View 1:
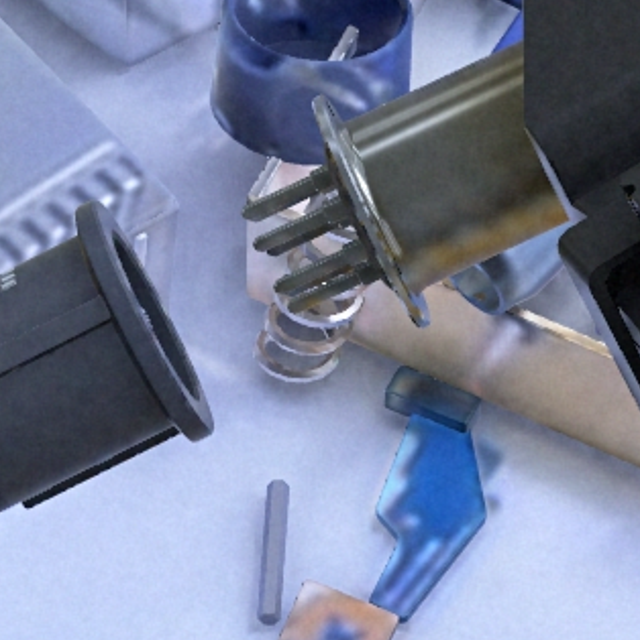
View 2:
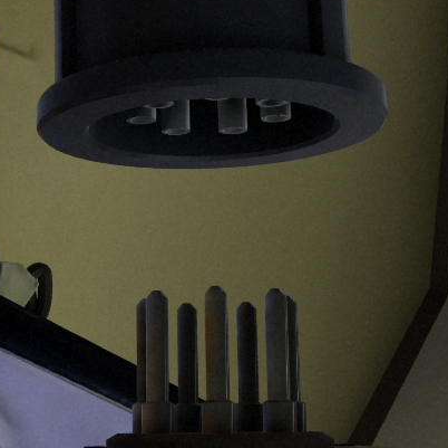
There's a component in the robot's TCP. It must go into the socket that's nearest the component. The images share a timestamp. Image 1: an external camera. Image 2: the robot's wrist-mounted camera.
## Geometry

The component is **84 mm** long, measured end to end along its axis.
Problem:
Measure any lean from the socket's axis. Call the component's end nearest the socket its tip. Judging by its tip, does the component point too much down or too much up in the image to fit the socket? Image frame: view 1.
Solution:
up
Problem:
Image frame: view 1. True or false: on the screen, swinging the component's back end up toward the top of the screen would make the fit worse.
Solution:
False
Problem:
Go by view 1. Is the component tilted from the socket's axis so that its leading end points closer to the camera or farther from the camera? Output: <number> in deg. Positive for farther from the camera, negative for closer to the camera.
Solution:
1.4
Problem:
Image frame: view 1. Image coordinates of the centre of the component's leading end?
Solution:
(265, 260)
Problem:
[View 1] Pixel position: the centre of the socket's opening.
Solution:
(155, 315)
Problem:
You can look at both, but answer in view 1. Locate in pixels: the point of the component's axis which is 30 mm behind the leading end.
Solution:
(506, 148)
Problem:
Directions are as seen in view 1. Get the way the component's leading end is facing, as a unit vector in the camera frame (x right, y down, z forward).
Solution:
[-0.90, 0.42, 0.11]
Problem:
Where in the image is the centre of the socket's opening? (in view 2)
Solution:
(211, 132)
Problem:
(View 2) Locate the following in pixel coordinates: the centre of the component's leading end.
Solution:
(216, 295)
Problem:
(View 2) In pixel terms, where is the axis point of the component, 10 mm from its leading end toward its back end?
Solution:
(218, 417)
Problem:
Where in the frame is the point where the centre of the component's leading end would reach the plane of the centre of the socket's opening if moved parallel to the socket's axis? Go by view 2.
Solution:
(210, 132)
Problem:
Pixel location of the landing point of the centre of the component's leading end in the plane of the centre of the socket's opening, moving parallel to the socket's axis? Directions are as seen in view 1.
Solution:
(155, 315)
